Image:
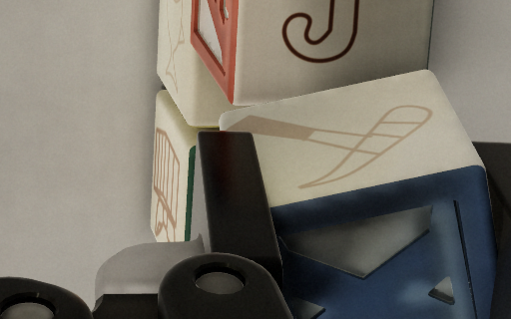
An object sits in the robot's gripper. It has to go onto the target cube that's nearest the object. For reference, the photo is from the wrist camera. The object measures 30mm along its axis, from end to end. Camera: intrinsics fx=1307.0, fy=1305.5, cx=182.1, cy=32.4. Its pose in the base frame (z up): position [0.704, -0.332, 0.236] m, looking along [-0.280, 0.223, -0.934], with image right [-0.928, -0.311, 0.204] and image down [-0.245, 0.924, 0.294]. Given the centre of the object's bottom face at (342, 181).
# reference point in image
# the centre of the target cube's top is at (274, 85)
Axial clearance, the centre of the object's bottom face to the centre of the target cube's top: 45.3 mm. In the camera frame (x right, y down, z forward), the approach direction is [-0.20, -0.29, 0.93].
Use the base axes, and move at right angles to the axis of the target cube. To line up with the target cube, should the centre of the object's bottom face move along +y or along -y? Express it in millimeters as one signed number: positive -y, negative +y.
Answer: -1.0
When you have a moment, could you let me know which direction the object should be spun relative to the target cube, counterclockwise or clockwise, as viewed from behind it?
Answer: Clockwise
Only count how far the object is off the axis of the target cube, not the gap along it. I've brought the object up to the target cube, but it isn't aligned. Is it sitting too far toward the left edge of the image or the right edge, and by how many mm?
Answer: The left edge, 2.8 mm
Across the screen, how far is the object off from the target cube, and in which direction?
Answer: 2.8 mm to the left
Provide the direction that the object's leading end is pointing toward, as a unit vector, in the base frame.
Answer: [-0.14, -0.10, -0.98]
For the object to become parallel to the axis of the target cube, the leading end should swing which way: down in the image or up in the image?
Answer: Down
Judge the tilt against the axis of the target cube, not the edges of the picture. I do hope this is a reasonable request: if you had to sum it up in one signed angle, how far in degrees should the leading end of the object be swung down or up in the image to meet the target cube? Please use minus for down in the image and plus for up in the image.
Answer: -3°
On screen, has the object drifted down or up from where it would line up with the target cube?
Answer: Up
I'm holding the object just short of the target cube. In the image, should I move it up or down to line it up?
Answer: down
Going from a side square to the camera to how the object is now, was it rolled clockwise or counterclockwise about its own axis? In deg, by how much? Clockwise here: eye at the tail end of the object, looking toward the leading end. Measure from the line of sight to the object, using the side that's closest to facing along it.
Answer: Clockwise, 6 deg
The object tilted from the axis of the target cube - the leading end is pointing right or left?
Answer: Right
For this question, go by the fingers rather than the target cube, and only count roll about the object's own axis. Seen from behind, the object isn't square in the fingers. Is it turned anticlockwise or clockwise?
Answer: anticlockwise
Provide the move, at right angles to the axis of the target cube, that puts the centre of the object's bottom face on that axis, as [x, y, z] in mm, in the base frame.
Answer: [-3.3, 1.0, 0.0]
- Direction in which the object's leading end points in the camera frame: [-0.04, -0.35, 0.94]
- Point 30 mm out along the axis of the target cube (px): (327, 151)
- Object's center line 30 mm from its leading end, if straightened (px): (423, 283)
